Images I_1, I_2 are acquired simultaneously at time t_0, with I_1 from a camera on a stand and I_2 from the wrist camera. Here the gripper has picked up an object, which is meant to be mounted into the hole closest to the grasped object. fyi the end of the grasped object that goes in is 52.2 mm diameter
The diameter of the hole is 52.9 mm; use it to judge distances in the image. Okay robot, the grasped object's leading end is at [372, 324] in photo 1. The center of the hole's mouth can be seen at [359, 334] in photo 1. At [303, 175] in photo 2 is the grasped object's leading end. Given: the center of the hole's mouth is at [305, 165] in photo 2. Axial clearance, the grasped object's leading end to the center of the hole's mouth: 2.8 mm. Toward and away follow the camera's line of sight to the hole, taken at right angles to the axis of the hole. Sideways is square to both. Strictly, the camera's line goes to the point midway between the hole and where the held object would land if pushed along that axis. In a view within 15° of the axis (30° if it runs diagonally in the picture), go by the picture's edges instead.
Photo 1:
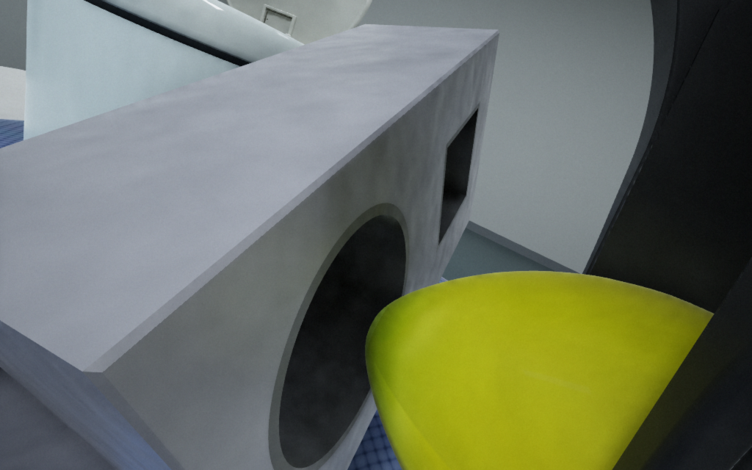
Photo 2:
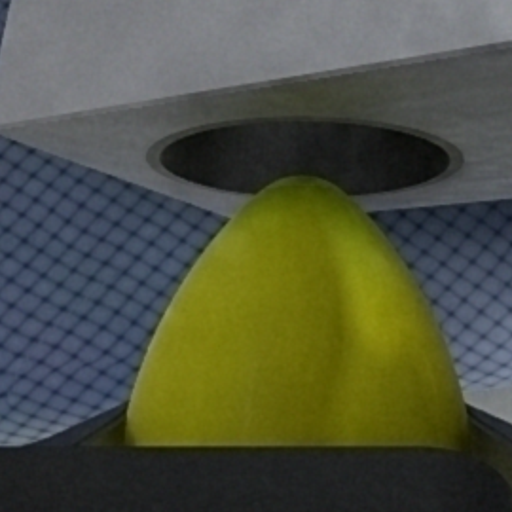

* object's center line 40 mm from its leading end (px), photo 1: [571, 433]
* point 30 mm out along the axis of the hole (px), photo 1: [501, 390]
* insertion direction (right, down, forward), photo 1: [-0.90, -0.25, 0.36]
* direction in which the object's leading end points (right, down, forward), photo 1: [-0.86, -0.39, 0.33]
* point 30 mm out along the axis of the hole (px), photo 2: [302, 347]
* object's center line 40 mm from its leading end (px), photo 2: [296, 434]
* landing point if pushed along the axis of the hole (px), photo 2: [303, 159]
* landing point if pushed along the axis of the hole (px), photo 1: [360, 320]
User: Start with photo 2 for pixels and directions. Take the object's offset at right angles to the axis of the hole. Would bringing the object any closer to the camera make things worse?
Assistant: Yes
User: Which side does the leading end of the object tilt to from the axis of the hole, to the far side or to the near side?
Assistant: near side
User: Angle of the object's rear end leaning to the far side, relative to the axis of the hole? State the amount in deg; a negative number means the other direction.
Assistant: 9
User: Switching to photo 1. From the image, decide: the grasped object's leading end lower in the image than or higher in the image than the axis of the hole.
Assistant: higher
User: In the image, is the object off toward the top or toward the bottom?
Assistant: Top
